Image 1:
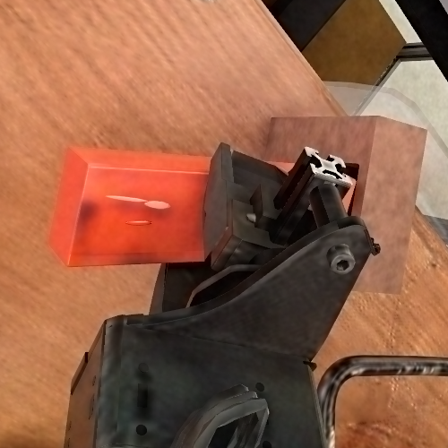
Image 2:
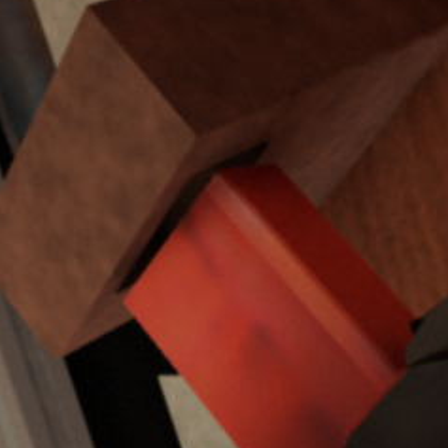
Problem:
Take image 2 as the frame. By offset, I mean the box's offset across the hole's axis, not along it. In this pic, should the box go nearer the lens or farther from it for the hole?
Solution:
Farther
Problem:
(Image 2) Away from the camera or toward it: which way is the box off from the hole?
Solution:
toward
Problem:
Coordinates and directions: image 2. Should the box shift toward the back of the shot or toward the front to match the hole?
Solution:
Toward the back
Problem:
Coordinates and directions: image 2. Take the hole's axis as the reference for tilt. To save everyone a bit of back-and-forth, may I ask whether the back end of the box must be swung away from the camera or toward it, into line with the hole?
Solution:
Away
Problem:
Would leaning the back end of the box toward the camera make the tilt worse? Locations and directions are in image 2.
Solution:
Yes
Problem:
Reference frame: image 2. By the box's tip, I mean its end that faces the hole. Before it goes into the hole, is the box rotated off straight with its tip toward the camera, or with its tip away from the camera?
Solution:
It's rotated with its tip away from the camera.
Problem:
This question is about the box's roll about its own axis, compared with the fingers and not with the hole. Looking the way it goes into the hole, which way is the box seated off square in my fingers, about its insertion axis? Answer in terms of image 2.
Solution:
Counterclockwise
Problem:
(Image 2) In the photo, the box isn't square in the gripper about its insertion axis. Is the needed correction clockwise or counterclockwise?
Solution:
Clockwise
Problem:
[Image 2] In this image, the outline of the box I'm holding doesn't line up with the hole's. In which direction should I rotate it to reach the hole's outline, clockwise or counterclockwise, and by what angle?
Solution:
Counterclockwise, 15.8°.
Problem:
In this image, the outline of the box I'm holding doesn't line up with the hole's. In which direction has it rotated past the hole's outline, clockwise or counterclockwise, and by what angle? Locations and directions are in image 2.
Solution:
Clockwise, 15.8°.
